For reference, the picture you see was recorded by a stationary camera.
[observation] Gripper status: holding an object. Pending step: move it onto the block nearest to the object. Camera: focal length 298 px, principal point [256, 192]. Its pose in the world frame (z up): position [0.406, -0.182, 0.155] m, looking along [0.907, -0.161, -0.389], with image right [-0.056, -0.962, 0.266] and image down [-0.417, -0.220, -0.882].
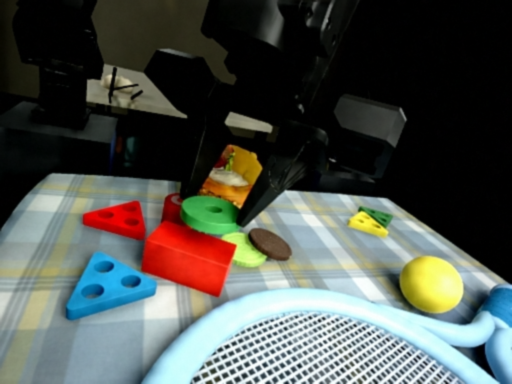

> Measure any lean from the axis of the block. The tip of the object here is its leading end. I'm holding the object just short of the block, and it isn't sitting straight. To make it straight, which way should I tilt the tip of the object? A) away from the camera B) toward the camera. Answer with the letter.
A
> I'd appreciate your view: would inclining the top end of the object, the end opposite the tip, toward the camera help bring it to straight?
Yes
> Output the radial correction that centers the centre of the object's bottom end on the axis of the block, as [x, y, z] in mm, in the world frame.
[-4.9, 8.2, 0.0]
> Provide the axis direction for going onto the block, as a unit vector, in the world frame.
[0.00, 0.00, -1.00]
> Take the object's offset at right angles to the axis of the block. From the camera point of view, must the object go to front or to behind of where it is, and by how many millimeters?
To front, 5 mm
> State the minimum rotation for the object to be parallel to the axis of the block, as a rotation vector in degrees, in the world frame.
[1, -4, 0]
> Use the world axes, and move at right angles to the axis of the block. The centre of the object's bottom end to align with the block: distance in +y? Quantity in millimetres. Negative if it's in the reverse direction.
8
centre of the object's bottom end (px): [211, 218]
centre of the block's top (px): [194, 241]
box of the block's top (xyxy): [144, 219, 238, 267]
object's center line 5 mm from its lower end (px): [212, 212]
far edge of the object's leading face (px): [213, 206]
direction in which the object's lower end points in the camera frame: [-0.25, 0.91, 0.33]
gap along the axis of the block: 18 mm
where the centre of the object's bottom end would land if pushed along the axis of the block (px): [206, 239]
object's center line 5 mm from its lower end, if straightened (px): [212, 212]
